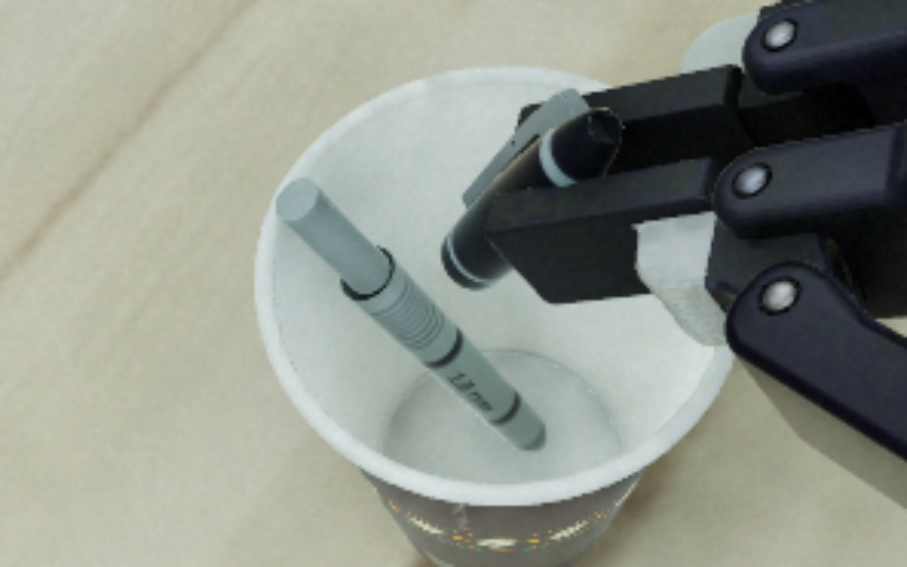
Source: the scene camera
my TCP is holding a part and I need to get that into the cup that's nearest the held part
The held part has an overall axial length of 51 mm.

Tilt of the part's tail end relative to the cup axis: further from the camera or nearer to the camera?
nearer

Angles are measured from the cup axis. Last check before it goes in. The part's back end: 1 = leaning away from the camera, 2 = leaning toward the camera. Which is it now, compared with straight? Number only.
2

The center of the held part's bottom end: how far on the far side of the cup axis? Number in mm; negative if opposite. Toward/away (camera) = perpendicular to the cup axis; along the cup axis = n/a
0.3

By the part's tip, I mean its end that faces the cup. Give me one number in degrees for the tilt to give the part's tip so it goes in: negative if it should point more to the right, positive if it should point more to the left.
-23°

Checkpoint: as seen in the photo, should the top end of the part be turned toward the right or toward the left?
left

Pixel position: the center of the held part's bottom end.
x=473, y=258

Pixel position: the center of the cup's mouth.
x=498, y=268

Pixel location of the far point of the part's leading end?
x=473, y=224

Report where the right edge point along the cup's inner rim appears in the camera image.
x=731, y=255

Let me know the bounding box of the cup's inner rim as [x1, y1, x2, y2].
[270, 76, 729, 484]

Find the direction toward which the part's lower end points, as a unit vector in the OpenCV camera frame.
[-0.36, 0.22, 0.91]

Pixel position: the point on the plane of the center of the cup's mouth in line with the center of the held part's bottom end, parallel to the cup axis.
x=474, y=268

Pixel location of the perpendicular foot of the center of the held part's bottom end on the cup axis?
x=498, y=258
